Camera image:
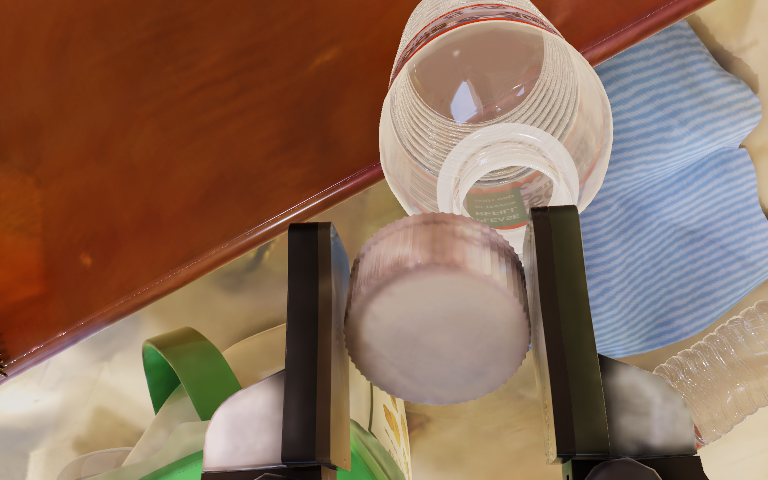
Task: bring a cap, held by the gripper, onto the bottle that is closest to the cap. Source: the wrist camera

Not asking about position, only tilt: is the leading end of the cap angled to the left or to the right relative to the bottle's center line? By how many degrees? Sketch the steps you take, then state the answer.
Leading end at (436, 285)
10 mm back along its center line: (436, 321)
If it were straight, that would be at (436, 313)
The difference has a component of 1.7 px to the left
At about 6.16 px/mm, that's 1.7 / 6.16 = 0.3 mm
Its back end leans asin(0.3 / 10) = 2° that way, so its leading end points to the right
Answer: right, 2°
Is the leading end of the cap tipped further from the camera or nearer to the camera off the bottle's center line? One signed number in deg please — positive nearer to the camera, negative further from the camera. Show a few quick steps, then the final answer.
If it were straight, the cap would be seen about 27° from end-on
It's seen about 35° from end-on
Its back end leans 35 - 27 = 8° further from the camera, so its leading end points nearer to the camera
Answer: +8
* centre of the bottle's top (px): (513, 215)
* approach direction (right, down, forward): [0.06, -0.40, 0.91]
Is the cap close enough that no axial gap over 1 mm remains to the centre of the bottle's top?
no
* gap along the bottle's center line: 31.1 mm
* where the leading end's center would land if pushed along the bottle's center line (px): (436, 218)
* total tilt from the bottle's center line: 8°
